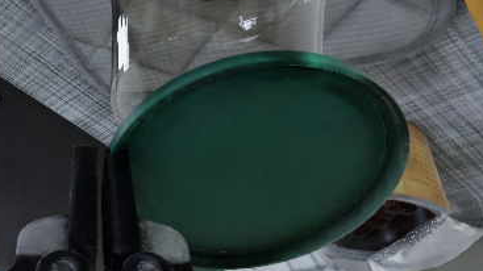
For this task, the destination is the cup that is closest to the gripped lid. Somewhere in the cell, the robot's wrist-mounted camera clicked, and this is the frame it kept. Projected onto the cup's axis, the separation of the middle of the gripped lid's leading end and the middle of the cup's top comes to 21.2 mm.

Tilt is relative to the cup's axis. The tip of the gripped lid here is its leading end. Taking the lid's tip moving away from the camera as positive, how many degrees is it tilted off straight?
8°

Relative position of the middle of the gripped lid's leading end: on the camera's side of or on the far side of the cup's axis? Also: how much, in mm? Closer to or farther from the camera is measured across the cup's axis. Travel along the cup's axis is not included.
3.6 mm to the far side

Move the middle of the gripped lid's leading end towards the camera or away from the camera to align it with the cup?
Towards

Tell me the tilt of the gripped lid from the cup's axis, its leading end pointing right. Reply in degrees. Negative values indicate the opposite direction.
-13

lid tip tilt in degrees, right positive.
-13

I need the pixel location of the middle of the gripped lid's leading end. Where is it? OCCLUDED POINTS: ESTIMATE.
(245,170)

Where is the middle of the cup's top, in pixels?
(210,109)

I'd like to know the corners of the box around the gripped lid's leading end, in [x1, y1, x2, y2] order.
[102, 49, 398, 255]

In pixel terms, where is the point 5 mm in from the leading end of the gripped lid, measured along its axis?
(250,182)

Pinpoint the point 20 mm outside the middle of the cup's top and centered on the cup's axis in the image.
(209,159)

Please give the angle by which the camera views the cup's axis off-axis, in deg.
51

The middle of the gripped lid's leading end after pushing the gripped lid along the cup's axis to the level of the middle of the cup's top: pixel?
(244,117)

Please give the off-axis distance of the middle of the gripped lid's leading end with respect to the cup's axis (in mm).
11.7
